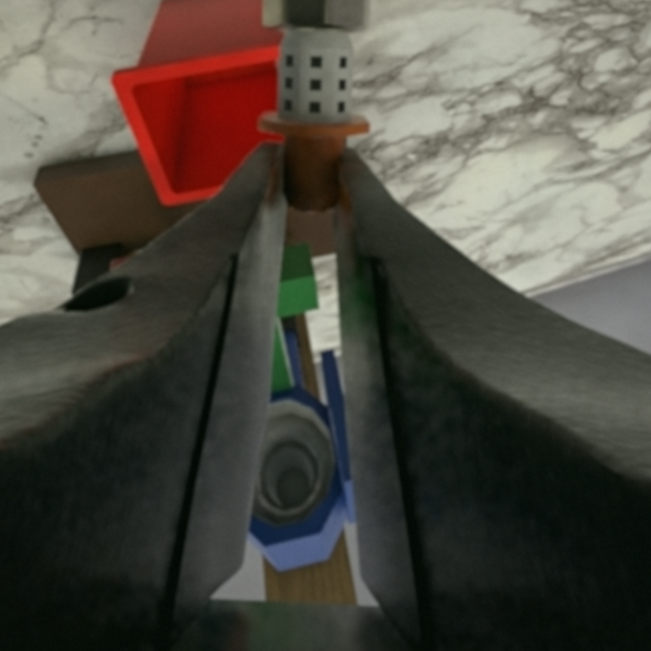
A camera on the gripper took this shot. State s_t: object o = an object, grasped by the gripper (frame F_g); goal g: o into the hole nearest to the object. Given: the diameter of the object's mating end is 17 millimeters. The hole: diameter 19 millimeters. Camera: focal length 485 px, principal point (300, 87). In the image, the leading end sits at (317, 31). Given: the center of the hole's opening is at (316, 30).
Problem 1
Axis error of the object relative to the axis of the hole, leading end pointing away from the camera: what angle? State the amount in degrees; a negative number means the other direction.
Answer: -1
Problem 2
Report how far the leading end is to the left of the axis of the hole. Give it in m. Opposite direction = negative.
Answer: -0.0001
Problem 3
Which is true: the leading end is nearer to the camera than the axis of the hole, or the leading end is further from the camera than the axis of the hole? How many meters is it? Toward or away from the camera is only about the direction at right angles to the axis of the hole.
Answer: Can't tell exactly from this view: somewhere between 0.0170 m nearer and 0.0050 m further. I'd look again from closer, or from another side.
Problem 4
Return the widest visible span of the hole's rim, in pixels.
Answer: 74 px
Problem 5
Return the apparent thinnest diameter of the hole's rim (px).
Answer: 4 px
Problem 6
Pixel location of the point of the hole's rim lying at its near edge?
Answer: (316, 28)
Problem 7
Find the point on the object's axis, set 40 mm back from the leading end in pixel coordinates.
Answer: (311, 197)
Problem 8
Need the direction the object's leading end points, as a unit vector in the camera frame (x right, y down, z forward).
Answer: [0.03, -1.00, -0.09]
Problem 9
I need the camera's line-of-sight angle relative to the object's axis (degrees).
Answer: 88°
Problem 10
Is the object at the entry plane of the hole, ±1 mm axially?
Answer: Yes
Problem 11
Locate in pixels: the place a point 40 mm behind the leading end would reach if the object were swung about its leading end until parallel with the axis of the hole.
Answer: (313, 198)
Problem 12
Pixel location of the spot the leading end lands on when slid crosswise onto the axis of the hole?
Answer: (316, 33)
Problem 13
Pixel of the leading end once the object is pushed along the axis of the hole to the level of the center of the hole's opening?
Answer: (317, 28)
